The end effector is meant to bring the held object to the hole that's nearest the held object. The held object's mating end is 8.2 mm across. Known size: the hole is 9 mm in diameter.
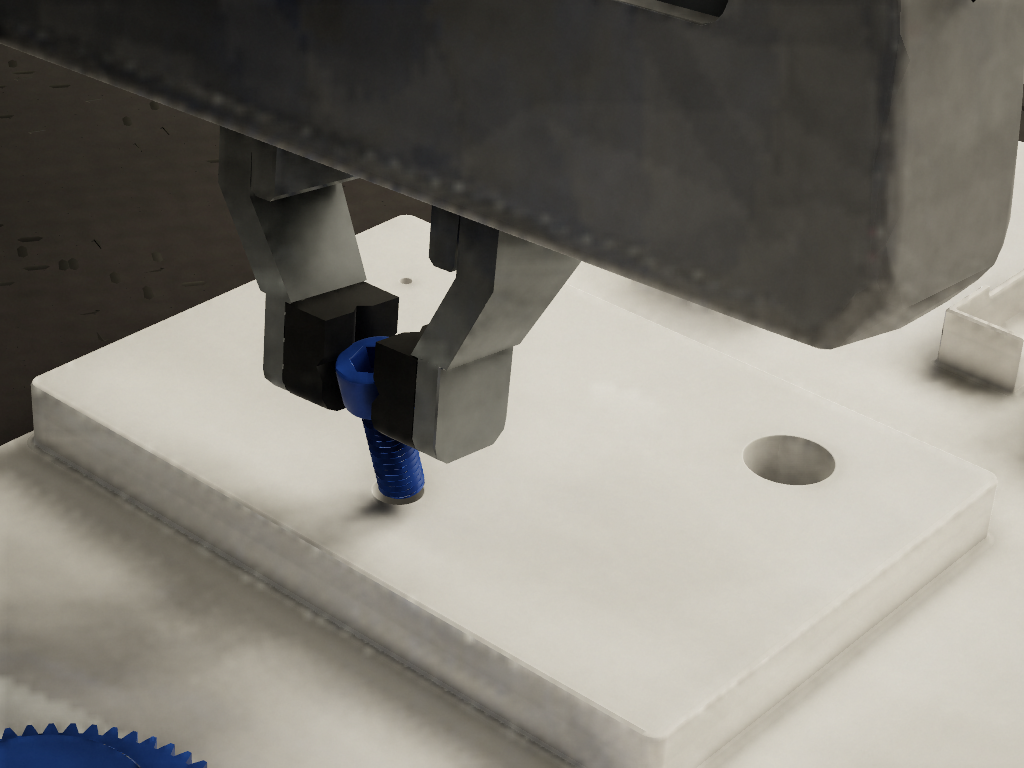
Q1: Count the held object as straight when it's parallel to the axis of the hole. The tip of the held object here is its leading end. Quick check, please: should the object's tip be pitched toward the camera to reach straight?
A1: Yes

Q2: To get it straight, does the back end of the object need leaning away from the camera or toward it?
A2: Away from the camera

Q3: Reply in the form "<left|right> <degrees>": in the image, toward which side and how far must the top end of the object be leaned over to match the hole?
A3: right 11

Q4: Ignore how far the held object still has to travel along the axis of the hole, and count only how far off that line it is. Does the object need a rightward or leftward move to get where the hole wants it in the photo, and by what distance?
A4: Leftward, 0.7 mm

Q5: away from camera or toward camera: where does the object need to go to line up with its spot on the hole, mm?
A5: away from camera, 3.9 mm

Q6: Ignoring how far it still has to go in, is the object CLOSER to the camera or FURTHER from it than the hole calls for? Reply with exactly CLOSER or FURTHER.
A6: CLOSER
